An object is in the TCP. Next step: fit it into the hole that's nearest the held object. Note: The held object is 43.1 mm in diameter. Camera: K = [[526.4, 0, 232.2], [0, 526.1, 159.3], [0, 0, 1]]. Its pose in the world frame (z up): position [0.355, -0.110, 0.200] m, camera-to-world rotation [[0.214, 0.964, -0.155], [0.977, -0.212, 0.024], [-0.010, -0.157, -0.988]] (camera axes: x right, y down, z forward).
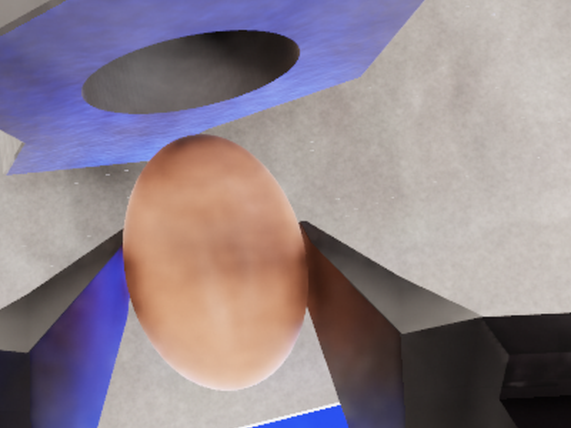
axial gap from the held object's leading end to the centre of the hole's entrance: 0.010 m
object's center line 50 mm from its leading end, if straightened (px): [233, 348]
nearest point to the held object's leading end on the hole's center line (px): [202, 122]
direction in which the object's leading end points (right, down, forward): [-0.21, -0.98, -0.03]

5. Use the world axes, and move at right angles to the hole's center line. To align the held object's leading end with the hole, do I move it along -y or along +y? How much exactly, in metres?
+y, 0.004 m

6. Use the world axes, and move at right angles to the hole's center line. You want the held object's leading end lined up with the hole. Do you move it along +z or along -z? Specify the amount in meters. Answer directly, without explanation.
+z, 0.010 m

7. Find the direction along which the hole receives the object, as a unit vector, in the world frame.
[-1.00, 0.00, 0.00]
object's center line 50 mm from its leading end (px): [232, 337]
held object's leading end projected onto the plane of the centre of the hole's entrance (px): [180, 94]

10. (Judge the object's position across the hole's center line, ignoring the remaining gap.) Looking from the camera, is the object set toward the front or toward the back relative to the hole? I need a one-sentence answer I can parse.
It is set toward the back.

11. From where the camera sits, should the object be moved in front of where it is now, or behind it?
in front
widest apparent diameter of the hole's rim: 222 px
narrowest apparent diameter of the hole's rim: 72 px

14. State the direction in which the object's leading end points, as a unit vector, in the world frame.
[-0.98, 0.00, 0.18]

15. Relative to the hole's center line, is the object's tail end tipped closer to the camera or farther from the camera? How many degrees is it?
farther, 11°
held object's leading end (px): [188, 135]

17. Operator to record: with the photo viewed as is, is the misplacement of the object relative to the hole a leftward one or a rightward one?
Leftward

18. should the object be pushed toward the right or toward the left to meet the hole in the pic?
toward the right
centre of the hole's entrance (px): [193, 79]
